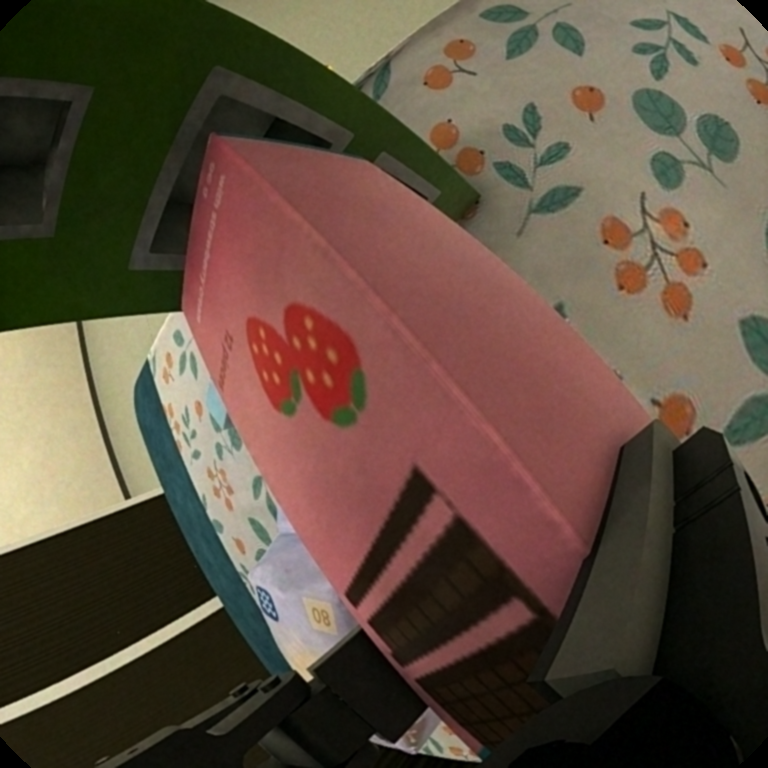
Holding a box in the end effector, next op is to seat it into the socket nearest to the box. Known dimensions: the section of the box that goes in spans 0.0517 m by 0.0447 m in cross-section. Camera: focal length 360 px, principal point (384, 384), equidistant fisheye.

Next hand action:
Tilt the box's tail end 9° to the far side, pivoting on its leading end. Turn it 12° clockwise, as seen from its tail end. Then guide it straight in.

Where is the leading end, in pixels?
(265, 227)

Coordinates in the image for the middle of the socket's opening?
(240, 191)

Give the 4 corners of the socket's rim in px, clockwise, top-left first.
(220, 93), (334, 143), (257, 259), (146, 254)

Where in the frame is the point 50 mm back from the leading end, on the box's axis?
(365, 351)

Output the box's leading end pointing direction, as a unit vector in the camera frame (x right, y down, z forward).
[-0.58, -0.74, 0.35]
